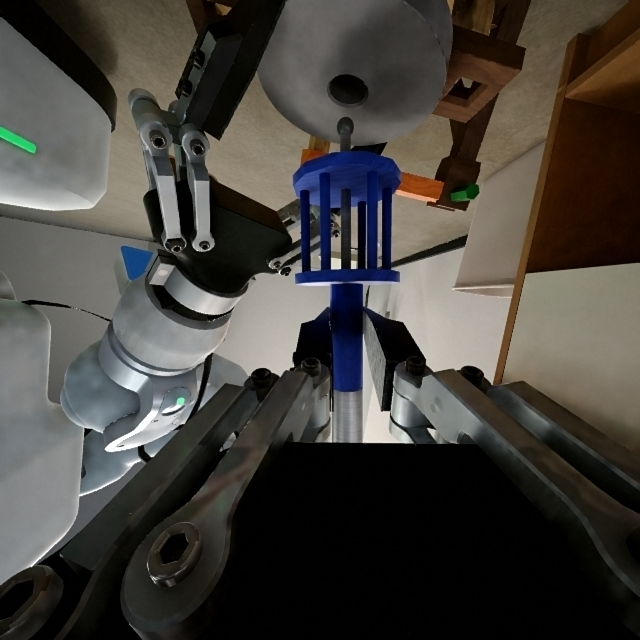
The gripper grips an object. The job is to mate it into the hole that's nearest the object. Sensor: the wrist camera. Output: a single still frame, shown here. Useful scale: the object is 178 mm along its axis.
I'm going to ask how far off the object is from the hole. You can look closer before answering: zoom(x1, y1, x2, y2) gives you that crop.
zoom(290, 50, 450, 210)
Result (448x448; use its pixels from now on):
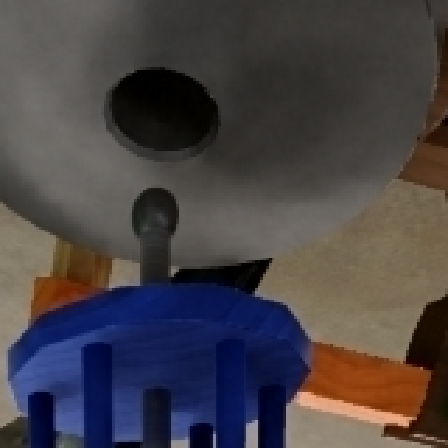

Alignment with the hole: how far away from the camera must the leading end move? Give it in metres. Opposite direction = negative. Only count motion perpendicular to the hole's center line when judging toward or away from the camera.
-0.0041

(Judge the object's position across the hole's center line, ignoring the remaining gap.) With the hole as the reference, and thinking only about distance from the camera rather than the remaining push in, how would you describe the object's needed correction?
Closer to the camera

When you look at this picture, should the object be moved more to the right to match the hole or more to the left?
left

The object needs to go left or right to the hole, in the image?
Left

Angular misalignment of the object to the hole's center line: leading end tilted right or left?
Left

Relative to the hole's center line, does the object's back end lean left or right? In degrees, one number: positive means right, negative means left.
10
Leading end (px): [154, 191]
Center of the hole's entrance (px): [161, 118]
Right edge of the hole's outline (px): [215, 128]
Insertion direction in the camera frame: [0.16, -0.98, -0.09]
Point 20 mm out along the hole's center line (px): [140, 250]
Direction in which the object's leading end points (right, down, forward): [-0.02, -1.00, -0.10]
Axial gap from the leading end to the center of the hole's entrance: 0.0082 m
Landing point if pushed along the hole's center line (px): [163, 138]
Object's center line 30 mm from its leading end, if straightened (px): [125, 378]
